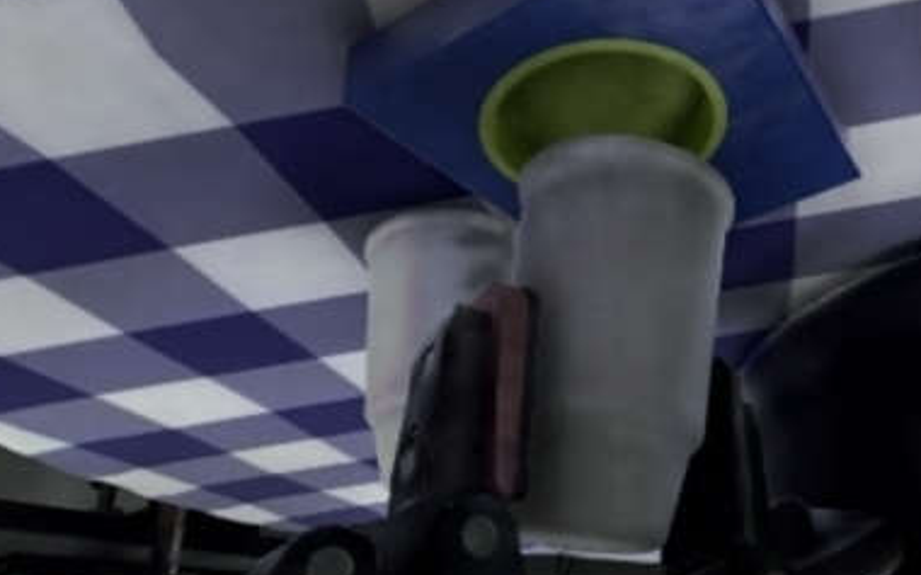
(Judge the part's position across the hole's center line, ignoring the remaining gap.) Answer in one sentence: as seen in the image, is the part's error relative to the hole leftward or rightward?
Its error is rightward.

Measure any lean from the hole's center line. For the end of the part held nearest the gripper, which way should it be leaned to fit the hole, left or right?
right

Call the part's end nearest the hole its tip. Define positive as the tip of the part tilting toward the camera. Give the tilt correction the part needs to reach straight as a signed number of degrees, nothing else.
-2

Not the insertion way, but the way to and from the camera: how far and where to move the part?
5.6 mm closer to the camera

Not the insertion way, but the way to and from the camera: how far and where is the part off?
5.6 mm too far from the camera

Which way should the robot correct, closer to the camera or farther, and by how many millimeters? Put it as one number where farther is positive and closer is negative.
-5.6 mm
